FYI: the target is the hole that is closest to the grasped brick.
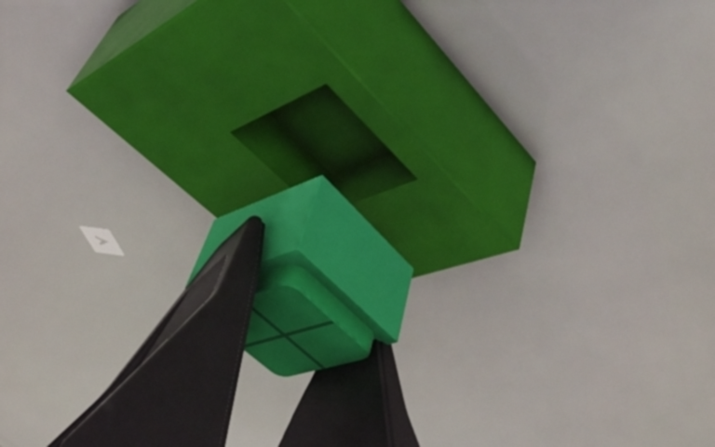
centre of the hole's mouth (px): (322, 155)
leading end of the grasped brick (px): (313, 243)
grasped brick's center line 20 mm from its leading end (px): (289, 318)
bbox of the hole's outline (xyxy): [229, 83, 418, 215]
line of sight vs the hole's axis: 50.2 deg
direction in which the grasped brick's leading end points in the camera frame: [0.21, -0.74, 0.64]
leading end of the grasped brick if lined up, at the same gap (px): (280, 260)
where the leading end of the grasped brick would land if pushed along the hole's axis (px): (354, 135)
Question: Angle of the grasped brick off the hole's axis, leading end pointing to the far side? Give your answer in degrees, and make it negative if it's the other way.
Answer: 3.4
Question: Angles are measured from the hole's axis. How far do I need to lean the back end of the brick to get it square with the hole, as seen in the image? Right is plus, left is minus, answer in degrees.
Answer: -2.4°
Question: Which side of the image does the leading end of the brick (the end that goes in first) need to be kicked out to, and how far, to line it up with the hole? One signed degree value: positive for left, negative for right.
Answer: -2.4°
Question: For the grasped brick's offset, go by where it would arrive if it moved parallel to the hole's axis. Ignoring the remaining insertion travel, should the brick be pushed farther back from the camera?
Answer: Yes.
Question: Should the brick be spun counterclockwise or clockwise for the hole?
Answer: Counterclockwise
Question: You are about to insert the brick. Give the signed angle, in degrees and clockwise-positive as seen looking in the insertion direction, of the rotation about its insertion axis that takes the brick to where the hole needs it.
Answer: -2.6°
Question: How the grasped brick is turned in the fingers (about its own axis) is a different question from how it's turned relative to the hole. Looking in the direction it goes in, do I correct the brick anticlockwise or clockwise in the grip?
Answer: anticlockwise
